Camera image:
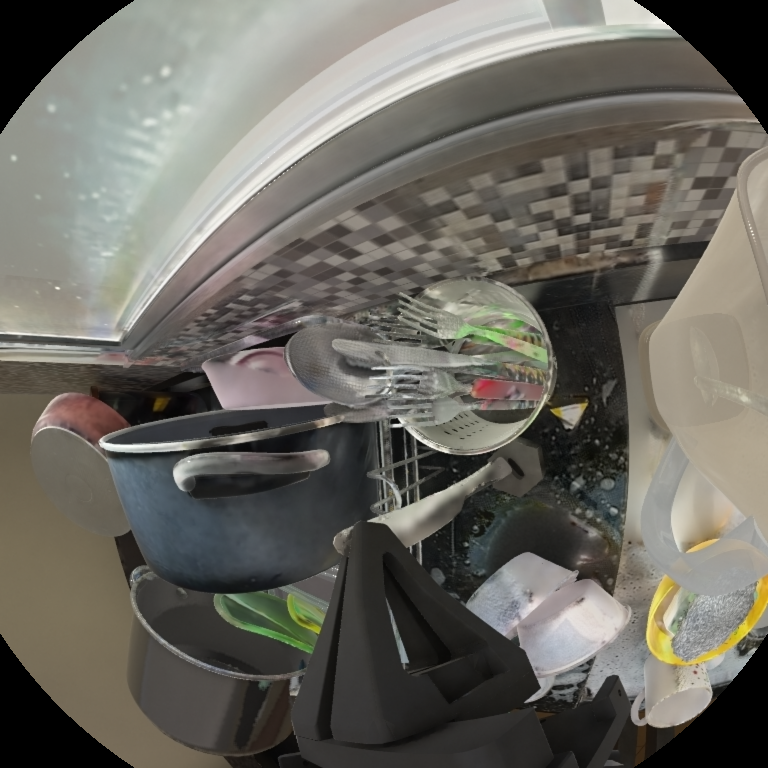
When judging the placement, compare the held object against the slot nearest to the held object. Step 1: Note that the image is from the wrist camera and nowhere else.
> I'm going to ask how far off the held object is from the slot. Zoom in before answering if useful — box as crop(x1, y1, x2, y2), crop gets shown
crop(460, 410, 560, 510)
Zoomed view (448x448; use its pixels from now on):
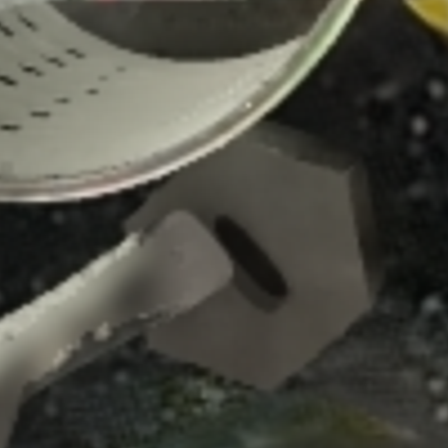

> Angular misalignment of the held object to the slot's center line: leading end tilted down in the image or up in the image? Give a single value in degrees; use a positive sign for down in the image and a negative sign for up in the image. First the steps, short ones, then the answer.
Leading end at (210, 240)
50 mm back along its center line: (134, 291)
If it were straight, that would be at (148, 304)
The difference has a component of 11.7 px up in the image
At about 5.75 px/mm, that's 11.7 / 5.75 = 2.0 mm
Its rear end leans asin(2.0 / 50) = 2° that way, so its leading end points down in the image
Answer: 2

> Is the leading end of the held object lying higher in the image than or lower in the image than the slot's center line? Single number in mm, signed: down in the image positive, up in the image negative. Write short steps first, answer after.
Leading end at (210, 240), slot at (245, 264)
Gap along the axis ≈ 10.8 mm
Pushed straight in, it lands at (220, 229)
Its miss has a component of 33.9 px up in the image
Scale that way ≈ 4.72 px/mm
Offset = 33.9 / 4.72 = 7.2 mm
Answer: -7.2

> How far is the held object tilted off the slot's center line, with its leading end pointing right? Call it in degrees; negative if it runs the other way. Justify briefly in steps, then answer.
Leading end at (210, 240)
50 mm back along its center line: (134, 291)
If it were straight, that would be at (148, 304)
The difference has a component of 15.3 px left
At about 5.74 px/mm, that's 15.3 / 5.74 = 2.7 mm
Its rear end leans asin(2.7 / 50) = 3° that way, so its leading end points right
Answer: 3
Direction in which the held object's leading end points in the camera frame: [0.60, 0.06, 0.80]
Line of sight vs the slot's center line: 17 degrees
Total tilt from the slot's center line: 4 degrees
